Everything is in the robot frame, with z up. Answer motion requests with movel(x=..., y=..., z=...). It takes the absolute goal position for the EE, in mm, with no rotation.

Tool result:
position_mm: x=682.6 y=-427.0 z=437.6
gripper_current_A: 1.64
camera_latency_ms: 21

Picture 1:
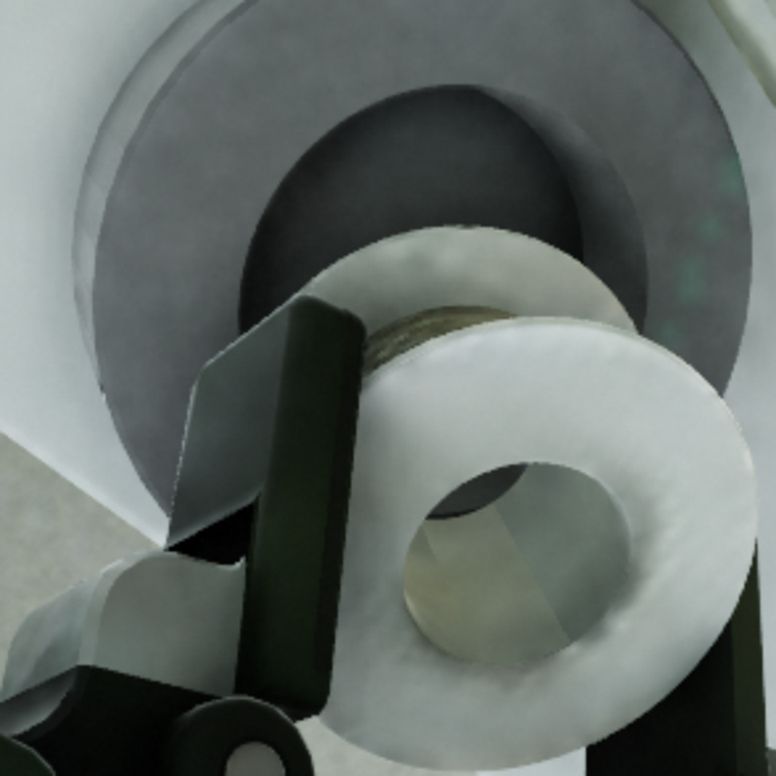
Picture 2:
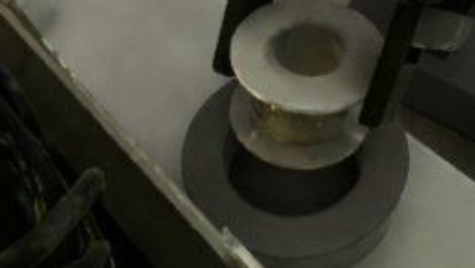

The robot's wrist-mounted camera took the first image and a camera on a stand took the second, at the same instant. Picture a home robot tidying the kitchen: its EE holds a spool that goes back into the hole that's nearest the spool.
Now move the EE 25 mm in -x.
movel(x=657.6, y=-427.0, z=437.6)
